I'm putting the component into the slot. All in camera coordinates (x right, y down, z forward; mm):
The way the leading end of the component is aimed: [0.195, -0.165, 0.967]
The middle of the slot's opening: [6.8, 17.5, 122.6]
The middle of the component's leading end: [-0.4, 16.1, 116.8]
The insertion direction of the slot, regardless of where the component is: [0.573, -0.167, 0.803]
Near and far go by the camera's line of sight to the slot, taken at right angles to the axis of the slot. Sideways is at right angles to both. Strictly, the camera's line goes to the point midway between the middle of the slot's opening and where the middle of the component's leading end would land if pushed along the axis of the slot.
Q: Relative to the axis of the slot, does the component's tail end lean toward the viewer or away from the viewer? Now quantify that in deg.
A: 21° toward

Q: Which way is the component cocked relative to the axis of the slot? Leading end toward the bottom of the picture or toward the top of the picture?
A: Up

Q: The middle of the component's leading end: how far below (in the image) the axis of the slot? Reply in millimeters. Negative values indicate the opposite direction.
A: -4
